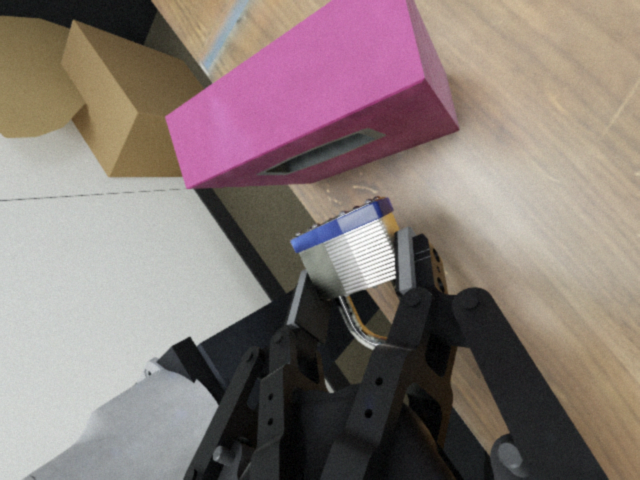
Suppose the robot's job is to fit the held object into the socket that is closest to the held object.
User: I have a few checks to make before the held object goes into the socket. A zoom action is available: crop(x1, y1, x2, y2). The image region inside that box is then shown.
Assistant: crop(180, 80, 480, 380)
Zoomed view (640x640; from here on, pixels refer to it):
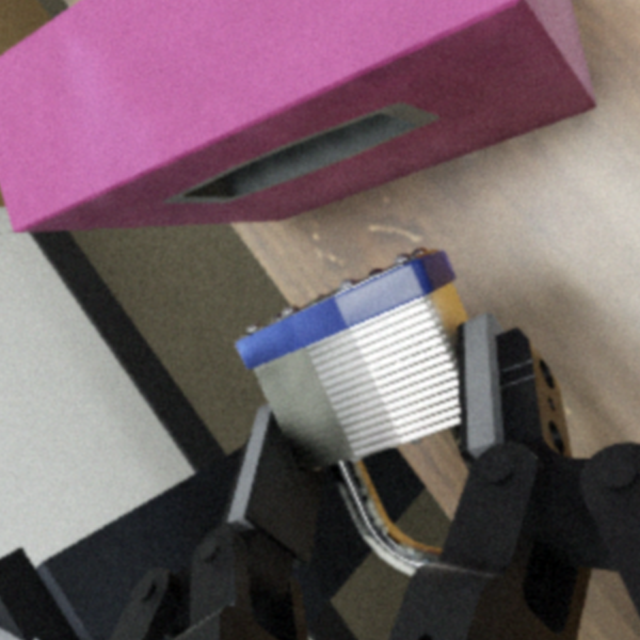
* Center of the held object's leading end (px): [331, 287]
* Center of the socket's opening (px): [296, 161]
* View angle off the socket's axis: 78°
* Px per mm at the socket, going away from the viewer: 0.9
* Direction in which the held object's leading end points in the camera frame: [-0.41, -0.91, -0.02]
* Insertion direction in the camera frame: [-0.26, -0.96, -0.05]
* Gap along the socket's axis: 31.8 mm
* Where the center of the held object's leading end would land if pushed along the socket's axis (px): [296, 157]
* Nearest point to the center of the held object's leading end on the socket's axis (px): [330, 288]
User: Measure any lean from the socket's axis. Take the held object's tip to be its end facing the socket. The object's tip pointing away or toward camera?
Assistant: away
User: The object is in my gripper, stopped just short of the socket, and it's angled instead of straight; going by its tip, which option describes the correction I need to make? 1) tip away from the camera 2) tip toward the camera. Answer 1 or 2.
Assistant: 2
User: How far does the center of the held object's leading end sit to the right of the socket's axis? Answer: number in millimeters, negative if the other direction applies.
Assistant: +0.3
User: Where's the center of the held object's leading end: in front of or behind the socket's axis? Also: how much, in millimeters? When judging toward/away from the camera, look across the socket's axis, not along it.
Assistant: Unclear from this view: probably between 9.0 mm in front and 2.0 mm behind. I'd look again from closer, or from another side.
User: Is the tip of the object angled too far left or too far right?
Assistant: Too far left
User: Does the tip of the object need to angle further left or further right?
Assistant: Further right
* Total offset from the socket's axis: 4.6 mm
